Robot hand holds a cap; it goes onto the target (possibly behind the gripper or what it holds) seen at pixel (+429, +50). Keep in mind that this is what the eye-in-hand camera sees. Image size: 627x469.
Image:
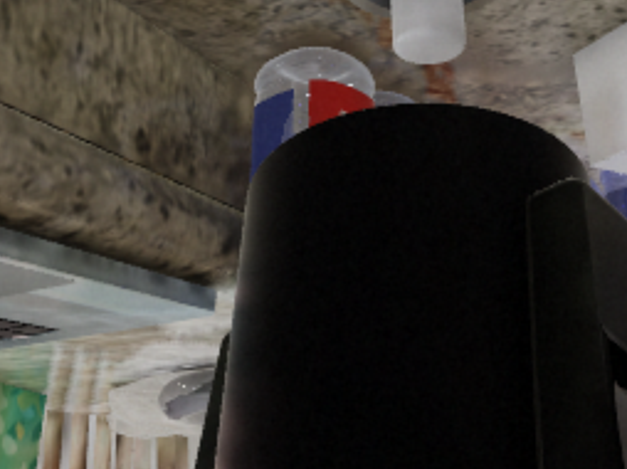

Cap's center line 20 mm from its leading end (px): [424, 338]
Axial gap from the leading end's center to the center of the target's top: 25.5 mm
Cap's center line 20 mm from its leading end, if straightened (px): [425, 350]
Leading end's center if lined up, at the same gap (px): [438, 203]
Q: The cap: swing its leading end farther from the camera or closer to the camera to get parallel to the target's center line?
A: Closer
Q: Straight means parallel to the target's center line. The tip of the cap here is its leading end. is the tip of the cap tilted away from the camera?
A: yes
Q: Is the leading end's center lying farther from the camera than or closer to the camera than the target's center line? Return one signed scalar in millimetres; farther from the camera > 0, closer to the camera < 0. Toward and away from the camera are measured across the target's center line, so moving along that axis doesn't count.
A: 2.1
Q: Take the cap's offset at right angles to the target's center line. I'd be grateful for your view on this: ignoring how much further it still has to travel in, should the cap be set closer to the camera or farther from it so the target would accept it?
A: closer
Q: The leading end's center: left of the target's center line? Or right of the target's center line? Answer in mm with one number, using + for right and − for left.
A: -3.0
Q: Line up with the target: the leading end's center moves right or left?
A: Right
